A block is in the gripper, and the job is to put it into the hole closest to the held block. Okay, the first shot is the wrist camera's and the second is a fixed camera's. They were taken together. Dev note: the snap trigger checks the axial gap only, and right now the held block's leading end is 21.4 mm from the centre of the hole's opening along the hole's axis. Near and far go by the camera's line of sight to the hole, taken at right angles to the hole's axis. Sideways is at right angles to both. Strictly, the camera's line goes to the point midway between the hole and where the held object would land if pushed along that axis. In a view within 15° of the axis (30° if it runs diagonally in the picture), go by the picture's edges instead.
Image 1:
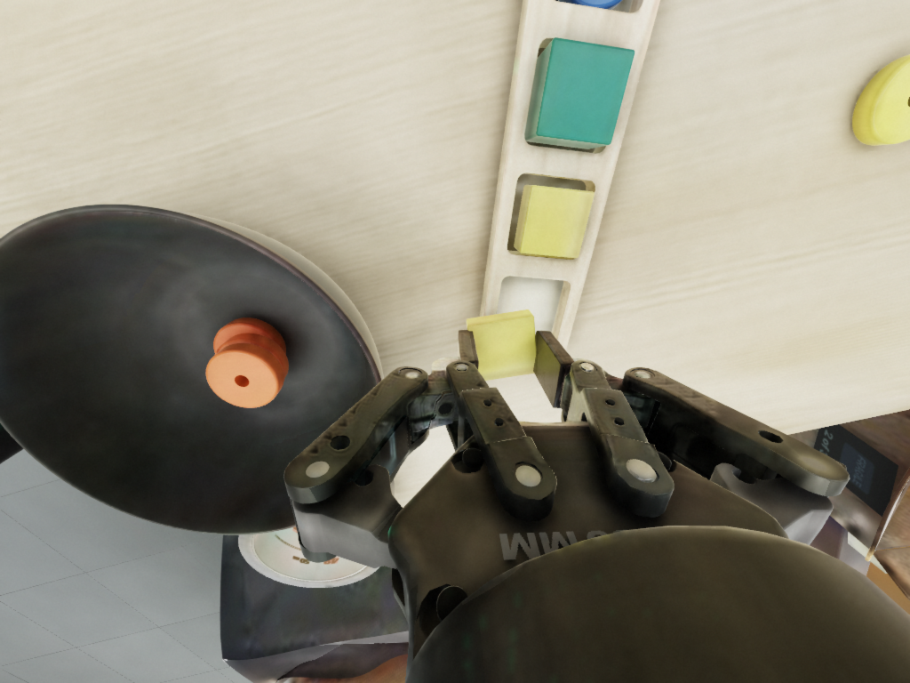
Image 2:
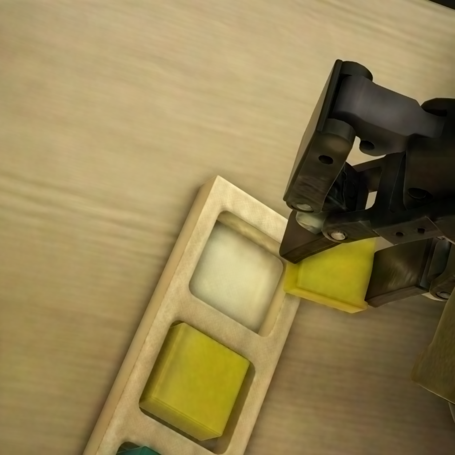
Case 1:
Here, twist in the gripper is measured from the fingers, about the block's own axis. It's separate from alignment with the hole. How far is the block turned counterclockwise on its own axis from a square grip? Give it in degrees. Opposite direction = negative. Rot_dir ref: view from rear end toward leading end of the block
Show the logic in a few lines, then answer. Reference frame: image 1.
Across its leading end, its midline runs from (469, 346) to (531, 337)
Square in the fingers, that would run from (469, 341) to (531, 342)
So it's rolled about 10° counterclockwise
=> +10

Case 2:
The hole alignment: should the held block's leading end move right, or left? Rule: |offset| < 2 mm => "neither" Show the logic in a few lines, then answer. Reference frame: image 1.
Leading end at (500, 341), hole at (530, 311)
Gap along the axis ≈ 21.4 mm
Pushed straight in, it lands at (494, 325)
Its miss has a component of 39.0 px left
Scale that way ≈ 1.75 px/mm
Offset = 39.0 / 1.75 = 22.3 mm
=> right

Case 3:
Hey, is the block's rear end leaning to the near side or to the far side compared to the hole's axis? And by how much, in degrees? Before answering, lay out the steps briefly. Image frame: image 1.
Leading end at (500, 341)
10 mm back along its center line: (503, 349)
If it were straight, that would be at (503, 350)
The difference has a component of 0.6 px to the near side
At about 1.76 px/mm, that's 0.6 / 1.76 = 0.3 mm
Its rear end leans asin(0.3 / 10) = 2° that way, so its leading end points to the far side
=> near side, 2°

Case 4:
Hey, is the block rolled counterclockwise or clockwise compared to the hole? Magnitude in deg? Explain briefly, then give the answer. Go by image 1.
Across its leading end, its midline runs from (469, 346) to (531, 337)
Matched to the hole, that would run from (469, 339) to (530, 344)
So it's rolled about 14° counterclockwise
=> counterclockwise, 14°
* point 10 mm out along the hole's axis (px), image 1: (535, 318)
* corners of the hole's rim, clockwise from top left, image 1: (502, 275), (572, 281), (556, 344), (492, 340)
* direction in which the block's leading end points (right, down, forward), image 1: [-0.03, -0.40, 0.92]
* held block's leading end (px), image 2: (322, 263)
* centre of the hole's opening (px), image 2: (245, 273)
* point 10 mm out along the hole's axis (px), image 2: (257, 267)
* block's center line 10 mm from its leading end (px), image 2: (337, 258)
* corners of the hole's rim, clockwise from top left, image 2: (221, 206), (300, 256), (268, 340), (185, 290)
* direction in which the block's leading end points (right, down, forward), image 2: [-0.49, 0.22, 0.85]
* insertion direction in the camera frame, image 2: [-0.48, 0.25, 0.84]
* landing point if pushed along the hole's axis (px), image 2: (293, 275)

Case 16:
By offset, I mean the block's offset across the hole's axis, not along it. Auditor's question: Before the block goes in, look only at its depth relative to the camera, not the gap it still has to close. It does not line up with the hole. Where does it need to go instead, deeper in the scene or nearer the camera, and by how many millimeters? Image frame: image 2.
Nearer the camera, 20.8 mm

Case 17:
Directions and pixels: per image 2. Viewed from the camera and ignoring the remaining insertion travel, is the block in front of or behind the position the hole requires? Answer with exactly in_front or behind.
behind
